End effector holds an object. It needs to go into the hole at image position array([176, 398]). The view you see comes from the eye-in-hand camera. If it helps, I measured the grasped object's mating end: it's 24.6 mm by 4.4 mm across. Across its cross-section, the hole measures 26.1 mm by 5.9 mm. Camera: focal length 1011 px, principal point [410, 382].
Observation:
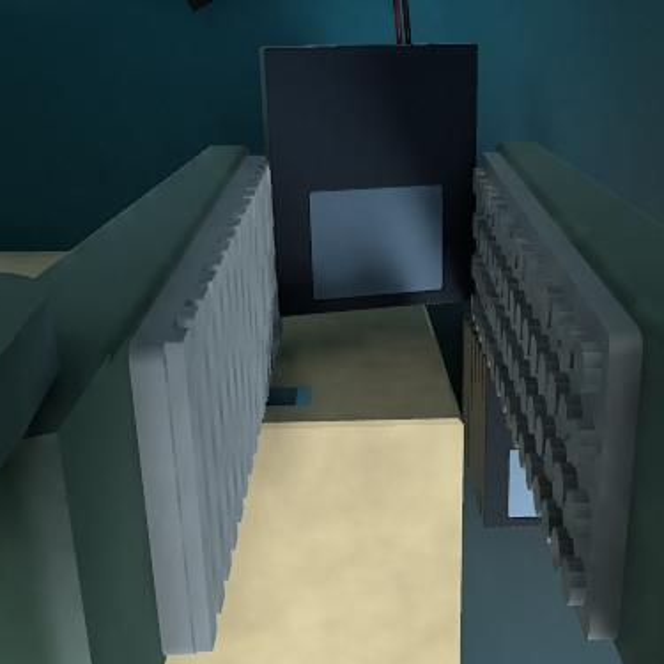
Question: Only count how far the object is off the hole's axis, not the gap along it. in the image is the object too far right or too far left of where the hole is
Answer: too far right

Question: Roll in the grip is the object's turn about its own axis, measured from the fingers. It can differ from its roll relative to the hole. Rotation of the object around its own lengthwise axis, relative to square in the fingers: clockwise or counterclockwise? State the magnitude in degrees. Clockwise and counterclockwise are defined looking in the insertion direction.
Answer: Counterclockwise, 13 degrees

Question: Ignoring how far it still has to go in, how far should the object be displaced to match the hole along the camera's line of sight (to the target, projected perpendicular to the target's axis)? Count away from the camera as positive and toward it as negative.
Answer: -14.8 mm

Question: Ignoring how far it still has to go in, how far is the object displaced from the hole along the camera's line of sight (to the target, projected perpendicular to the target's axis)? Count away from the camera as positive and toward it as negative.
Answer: +14.8 mm

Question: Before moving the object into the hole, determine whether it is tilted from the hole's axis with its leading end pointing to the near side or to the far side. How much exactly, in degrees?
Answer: Far side, 2 degrees

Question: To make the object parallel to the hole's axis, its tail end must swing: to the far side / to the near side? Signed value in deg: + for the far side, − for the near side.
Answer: +2

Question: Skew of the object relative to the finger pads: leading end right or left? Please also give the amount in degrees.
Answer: 0 degrees

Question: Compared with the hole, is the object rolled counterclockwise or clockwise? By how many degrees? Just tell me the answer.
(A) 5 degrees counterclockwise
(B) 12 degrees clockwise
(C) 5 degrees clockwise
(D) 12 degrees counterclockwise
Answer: D

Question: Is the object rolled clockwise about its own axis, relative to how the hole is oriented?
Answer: No
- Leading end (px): [375, 303]
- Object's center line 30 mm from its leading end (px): [369, 49]
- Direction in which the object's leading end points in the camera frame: [0.01, 0.94, 0.34]
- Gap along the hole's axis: 6.2 mm
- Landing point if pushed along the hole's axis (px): [375, 351]
